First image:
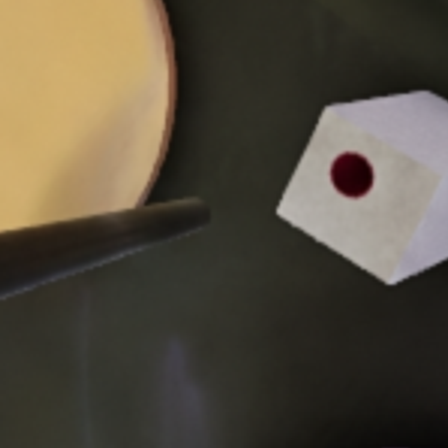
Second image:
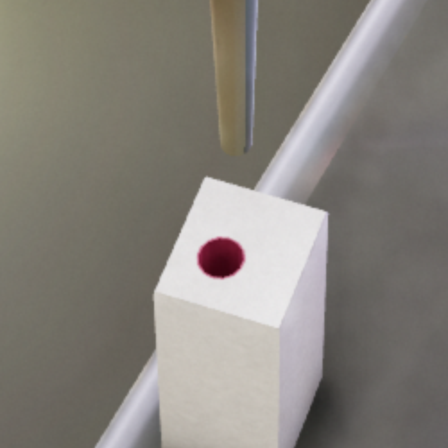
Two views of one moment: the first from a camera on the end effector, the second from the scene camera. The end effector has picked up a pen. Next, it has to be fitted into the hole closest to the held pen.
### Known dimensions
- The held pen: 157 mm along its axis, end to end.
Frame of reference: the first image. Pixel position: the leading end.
[200, 212]
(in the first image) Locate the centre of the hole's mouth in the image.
[352, 175]
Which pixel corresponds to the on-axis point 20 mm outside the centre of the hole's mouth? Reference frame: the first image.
[292, 191]
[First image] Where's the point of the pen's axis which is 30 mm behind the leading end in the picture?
[65, 247]
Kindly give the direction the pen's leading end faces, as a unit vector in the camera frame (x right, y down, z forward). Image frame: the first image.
[0.47, -0.07, 0.88]
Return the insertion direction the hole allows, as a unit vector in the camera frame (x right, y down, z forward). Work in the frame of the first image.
[0.47, -0.08, 0.88]
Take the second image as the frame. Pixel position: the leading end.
[236, 147]
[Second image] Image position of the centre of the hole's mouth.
[221, 257]
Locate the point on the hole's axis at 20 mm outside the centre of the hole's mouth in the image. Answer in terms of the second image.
[219, 171]
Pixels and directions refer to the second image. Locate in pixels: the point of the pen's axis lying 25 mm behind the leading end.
[234, 19]
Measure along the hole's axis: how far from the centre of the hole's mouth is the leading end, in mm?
33.6 mm
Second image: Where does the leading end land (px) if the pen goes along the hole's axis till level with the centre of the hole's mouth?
[237, 296]
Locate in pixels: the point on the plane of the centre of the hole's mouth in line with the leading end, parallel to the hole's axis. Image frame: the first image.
[311, 182]
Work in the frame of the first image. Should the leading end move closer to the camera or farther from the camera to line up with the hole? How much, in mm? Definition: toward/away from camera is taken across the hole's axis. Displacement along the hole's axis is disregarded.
Closer, 6.4 mm
